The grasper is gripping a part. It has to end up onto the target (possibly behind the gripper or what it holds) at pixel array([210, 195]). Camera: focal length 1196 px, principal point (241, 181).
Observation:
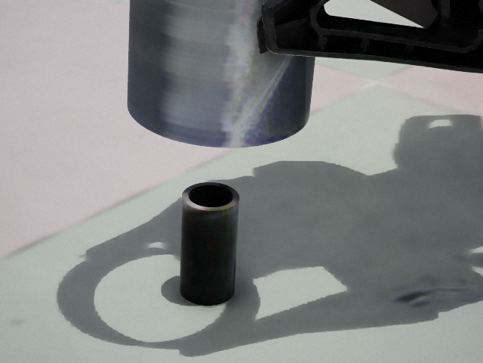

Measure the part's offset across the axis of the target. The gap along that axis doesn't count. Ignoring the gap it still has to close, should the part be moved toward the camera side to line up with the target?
No

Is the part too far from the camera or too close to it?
Too close to the camera, by 4.6 mm.

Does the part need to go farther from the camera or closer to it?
Farther from the camera, by 4.6 mm.

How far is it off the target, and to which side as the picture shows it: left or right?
1.2 mm to the right

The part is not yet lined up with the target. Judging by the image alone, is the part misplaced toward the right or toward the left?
Toward the right
